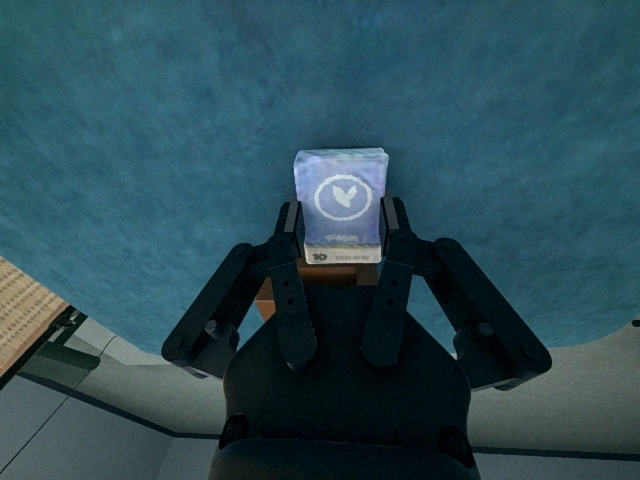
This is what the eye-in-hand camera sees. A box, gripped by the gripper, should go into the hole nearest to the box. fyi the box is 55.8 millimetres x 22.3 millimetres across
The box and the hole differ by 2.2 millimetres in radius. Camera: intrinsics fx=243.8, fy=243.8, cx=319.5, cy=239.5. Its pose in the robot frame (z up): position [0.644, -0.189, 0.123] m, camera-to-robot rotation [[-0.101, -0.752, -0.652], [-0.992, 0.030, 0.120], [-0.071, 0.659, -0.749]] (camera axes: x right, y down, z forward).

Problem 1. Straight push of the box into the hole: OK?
Not yet. Swing the box's rear end 7.3 degrees toward the viewer, pivoting on its leading end. Move the box 0.0184 m to the left and 0.0040 m away from the viewer. Then slide it straight in.
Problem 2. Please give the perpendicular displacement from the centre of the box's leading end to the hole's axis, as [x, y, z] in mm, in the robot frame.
[0.0, 18.7, -1.9]
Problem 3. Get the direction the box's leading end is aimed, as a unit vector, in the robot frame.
[-0.99, 0.02, 0.13]
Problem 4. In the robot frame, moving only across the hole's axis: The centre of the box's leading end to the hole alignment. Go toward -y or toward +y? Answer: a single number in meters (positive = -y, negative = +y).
-0.0187
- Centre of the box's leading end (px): (342, 255)
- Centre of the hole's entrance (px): (321, 279)
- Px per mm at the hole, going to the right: 1.2
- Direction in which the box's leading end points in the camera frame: [0.07, 0.83, 0.55]
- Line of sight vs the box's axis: 52.6 degrees
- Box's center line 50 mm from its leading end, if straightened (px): (338, 198)
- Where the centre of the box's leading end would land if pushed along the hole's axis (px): (343, 280)
